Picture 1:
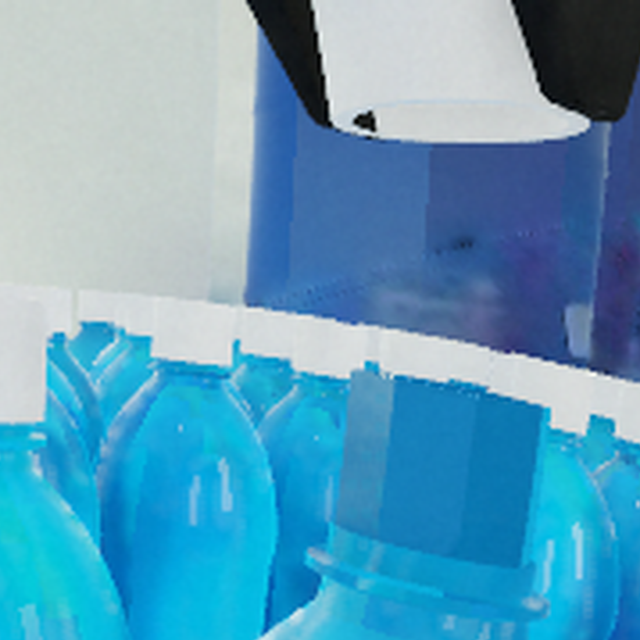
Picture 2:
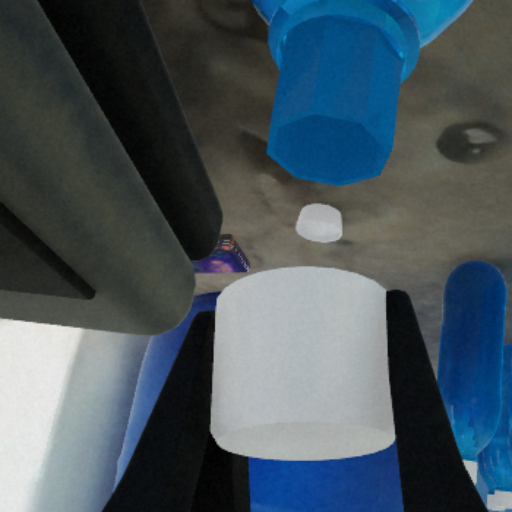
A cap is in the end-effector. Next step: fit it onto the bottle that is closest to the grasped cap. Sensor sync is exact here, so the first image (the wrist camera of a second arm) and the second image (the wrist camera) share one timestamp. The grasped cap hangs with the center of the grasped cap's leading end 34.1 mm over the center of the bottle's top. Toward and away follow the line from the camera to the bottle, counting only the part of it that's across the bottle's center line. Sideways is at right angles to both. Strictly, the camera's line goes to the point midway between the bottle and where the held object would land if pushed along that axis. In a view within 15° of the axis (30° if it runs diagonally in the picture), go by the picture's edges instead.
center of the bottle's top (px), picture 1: [453, 387]
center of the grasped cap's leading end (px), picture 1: [460, 122]
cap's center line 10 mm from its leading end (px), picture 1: [449, 46]
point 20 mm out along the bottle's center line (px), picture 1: [468, 233]
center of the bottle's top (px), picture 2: [327, 151]
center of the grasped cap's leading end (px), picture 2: [303, 309]
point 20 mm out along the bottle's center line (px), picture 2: [313, 243]
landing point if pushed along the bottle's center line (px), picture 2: [328, 143]
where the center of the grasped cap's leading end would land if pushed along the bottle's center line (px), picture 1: [438, 384]
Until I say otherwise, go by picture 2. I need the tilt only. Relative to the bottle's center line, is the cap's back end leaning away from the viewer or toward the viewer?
toward
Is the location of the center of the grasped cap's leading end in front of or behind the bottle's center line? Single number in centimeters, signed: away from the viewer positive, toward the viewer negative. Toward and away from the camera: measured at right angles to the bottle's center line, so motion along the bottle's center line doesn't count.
-0.25
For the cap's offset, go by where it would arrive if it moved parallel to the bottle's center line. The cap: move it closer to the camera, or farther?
Farther
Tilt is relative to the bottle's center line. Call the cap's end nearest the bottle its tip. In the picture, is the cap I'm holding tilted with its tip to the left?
Yes
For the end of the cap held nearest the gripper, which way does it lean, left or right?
right
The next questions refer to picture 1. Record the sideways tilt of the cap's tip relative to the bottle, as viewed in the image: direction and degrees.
Right, 10°
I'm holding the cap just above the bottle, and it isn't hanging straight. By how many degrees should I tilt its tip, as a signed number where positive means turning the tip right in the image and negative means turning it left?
-10°
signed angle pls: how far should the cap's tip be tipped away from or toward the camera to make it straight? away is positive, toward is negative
+3°
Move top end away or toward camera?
toward
